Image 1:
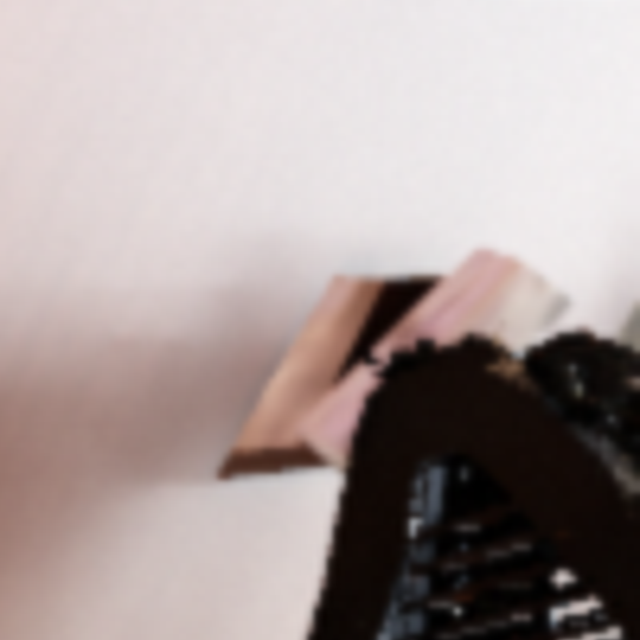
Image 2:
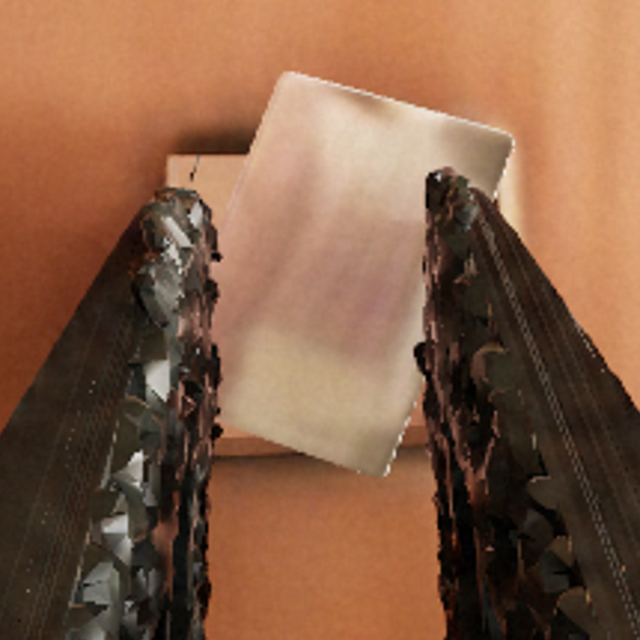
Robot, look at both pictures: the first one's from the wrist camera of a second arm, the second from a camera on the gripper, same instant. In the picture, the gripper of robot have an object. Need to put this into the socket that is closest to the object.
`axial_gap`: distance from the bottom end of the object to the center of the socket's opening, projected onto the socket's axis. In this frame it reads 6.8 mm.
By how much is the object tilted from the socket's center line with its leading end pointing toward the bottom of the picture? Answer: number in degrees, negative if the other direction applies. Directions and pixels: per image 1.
-7

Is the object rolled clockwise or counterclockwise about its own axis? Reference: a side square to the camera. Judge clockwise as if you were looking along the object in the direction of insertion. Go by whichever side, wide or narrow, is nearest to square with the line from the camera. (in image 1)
clockwise

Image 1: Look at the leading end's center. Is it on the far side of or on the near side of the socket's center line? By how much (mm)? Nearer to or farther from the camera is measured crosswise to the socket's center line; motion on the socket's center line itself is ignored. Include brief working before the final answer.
Leading end at [409, 358], socket at [343, 374]
Gap along the axis ≈ 6.8 mm
Pushed straight in, it lands at [358, 345]
Its miss has a component of 3.3 px to the near side
Scale that way ≈ 3.5 px/mm
Offset = 3.3 / 3.5 = 0.9 mm
=> near side, 0.9 mm

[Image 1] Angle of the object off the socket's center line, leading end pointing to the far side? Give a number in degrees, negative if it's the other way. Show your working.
If it were straight, the object would be seen about 66° from end-on
It's seen about 66° from end-on
Its rear end leans 66 - 66 = 0°
=> 0

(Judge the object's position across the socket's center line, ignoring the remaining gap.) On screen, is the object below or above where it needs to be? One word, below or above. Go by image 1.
above

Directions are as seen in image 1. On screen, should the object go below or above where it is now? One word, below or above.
below
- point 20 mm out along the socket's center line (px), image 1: [496, 415]
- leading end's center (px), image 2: [330, 261]
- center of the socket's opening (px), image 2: [331, 301]
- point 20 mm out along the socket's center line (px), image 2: [339, 328]
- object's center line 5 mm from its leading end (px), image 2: [331, 272]
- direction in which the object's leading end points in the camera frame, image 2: [0.01, -0.06, 1.00]
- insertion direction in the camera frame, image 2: [-0.01, 0.06, 1.00]
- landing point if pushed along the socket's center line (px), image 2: [328, 256]

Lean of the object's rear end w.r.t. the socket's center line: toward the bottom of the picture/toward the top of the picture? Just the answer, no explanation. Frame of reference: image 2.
down

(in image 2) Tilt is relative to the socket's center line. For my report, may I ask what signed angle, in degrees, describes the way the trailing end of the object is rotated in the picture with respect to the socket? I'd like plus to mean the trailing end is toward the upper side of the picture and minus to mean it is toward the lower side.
-7°
